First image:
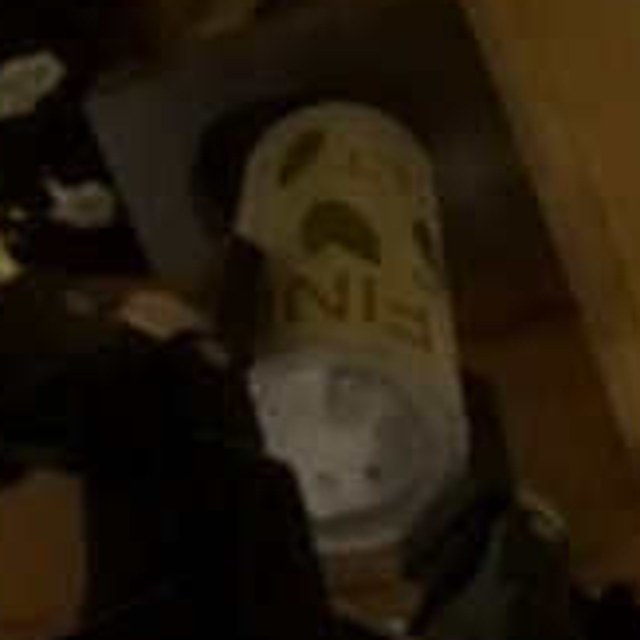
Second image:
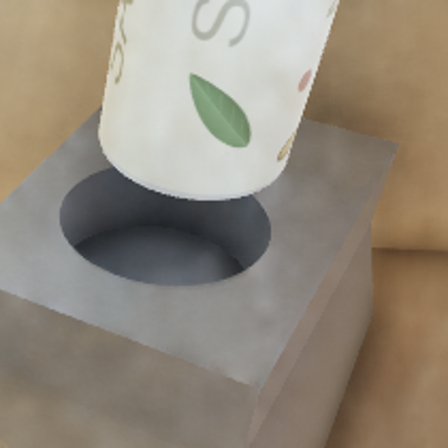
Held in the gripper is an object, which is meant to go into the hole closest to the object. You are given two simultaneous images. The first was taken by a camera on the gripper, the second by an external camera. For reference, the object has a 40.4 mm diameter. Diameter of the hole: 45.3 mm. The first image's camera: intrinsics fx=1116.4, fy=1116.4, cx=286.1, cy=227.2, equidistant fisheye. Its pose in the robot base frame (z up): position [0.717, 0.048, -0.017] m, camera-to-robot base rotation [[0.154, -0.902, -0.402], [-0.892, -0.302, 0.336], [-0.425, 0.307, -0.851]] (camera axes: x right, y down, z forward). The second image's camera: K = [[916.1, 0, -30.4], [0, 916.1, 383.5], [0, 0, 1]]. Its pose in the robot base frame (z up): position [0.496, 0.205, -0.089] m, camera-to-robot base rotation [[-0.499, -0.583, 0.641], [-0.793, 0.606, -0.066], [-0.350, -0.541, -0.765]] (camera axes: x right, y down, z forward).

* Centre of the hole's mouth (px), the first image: (285, 188)
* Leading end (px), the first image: (338, 185)
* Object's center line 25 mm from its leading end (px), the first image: (337, 240)
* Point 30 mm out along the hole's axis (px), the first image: (274, 247)
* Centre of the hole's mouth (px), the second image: (163, 219)
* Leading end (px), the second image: (189, 150)
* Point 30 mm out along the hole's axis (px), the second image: (184, 91)
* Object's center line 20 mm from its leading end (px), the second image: (210, 64)
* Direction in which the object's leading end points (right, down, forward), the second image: [-0.03, 0.68, 0.73]
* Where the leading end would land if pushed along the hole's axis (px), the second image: (183, 187)
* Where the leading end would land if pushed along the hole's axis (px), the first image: (340, 168)
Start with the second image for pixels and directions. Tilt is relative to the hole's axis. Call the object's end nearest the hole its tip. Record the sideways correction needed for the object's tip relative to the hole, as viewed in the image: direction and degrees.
Right, 3°
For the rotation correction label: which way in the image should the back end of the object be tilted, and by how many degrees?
Left, 3°
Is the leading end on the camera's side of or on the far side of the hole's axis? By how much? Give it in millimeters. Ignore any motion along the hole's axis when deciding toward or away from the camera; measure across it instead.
13.1 mm to the far side
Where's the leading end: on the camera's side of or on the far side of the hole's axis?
Far side
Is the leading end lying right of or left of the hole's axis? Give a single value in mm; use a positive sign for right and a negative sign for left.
+3.0
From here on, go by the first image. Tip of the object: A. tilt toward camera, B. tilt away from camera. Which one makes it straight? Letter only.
B
